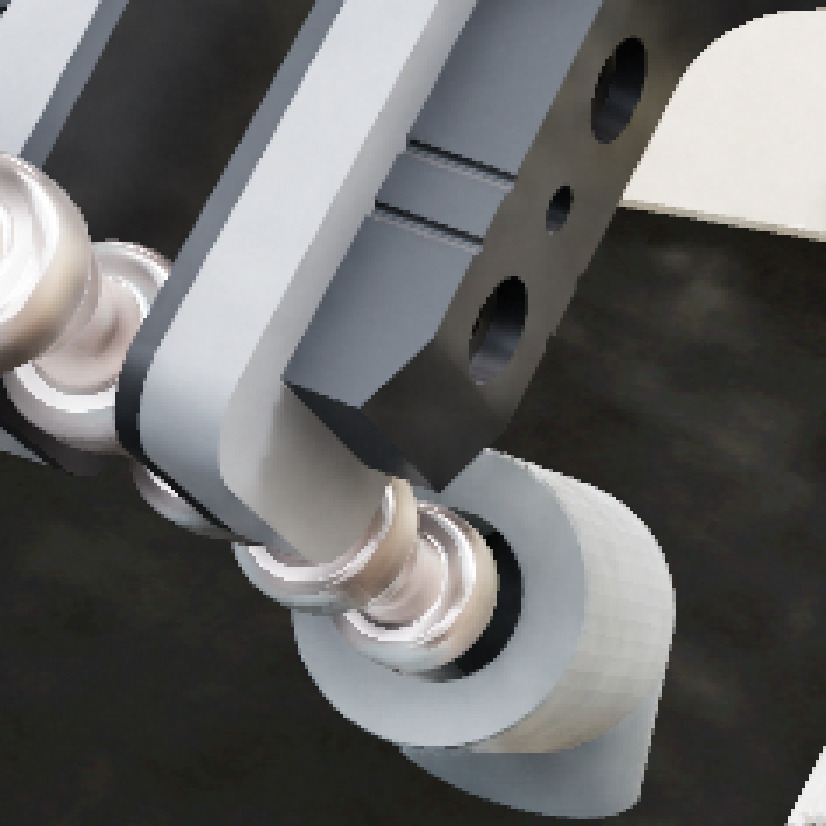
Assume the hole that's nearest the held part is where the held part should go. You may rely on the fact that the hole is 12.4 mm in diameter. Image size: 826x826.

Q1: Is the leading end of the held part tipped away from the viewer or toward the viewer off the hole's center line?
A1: toward
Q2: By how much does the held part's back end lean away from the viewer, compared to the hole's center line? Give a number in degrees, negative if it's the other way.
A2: 6
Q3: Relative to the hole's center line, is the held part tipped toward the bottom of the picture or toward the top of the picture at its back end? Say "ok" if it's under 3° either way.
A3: up
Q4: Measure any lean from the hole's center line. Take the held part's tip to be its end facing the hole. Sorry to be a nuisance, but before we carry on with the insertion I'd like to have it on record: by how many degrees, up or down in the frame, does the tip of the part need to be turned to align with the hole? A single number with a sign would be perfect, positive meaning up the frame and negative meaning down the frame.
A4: +10°
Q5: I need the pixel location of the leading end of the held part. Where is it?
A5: (424, 595)
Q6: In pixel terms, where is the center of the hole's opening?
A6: (438, 594)
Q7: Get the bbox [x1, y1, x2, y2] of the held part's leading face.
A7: [346, 516, 503, 675]
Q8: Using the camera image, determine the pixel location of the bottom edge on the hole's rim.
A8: (420, 681)
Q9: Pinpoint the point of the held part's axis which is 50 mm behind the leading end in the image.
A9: (117, 384)
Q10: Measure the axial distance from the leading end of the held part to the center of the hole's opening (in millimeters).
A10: 2 mm
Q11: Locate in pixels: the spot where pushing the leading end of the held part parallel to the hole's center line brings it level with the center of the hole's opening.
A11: (434, 596)
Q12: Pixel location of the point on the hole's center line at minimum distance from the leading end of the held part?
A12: (428, 592)
